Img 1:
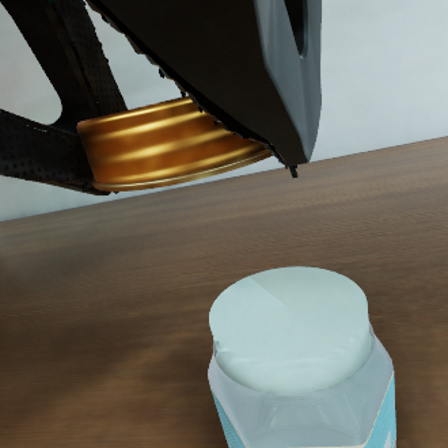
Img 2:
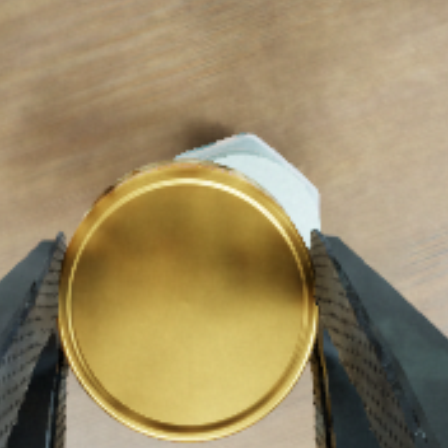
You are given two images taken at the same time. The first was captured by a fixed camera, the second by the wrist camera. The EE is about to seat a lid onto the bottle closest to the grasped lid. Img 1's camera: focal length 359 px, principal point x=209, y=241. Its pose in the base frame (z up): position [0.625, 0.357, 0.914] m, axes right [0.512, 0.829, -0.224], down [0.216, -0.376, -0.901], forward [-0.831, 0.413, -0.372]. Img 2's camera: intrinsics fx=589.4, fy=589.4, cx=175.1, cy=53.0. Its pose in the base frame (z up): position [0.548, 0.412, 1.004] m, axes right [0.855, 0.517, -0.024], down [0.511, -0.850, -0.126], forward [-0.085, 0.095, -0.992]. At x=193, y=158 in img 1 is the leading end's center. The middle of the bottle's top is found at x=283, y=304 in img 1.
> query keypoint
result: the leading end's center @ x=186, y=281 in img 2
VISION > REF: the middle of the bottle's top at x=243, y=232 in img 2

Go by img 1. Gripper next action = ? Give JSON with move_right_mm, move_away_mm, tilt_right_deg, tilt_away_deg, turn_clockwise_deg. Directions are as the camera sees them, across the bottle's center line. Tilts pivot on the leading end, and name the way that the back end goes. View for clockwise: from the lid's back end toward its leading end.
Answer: {"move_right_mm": 12.2, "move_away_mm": -3.9, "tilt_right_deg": -1, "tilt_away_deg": 1, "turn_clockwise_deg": 0}
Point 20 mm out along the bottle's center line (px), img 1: x=269, y=221
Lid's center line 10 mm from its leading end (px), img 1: x=181, y=106
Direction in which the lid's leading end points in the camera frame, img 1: [0.21, 0.90, 0.39]
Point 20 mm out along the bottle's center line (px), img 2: x=253, y=250
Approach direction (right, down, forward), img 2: [0.02, 0.13, 0.99]
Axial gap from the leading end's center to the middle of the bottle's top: 34.9 mm
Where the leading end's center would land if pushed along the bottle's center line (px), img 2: x=187, y=241
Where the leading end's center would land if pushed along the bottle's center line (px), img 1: x=229, y=305
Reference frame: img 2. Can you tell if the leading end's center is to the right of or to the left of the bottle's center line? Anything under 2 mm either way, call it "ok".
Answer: Left
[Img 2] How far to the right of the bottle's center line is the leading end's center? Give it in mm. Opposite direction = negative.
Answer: -12.6
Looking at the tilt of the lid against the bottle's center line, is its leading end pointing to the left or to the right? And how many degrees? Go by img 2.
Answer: Left, 0.9 degrees
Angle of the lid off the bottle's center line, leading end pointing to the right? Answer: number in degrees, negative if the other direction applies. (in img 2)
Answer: -0.9
